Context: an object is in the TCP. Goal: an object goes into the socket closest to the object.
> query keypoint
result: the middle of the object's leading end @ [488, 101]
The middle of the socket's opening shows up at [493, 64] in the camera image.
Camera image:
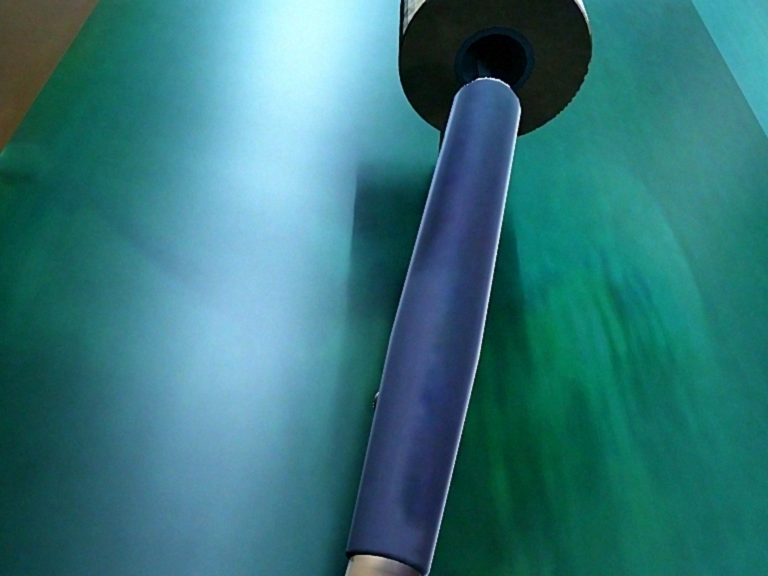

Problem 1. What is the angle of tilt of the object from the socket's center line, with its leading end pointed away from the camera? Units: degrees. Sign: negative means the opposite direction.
-1
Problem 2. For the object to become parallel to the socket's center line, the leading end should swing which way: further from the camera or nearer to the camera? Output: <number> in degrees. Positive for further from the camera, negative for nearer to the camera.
1
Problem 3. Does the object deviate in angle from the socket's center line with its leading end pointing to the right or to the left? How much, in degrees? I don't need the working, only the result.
right, 12°
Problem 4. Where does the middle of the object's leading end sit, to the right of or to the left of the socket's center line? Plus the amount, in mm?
left, 3.4 mm
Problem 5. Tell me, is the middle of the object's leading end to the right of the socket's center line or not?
no
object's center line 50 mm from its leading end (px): [463, 212]
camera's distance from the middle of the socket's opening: 24.6 cm
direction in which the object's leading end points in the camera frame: [0.22, -0.77, 0.59]
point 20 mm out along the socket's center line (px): [498, 98]
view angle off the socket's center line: 31°
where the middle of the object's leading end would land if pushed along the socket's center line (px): [483, 64]
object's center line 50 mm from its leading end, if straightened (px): [500, 207]
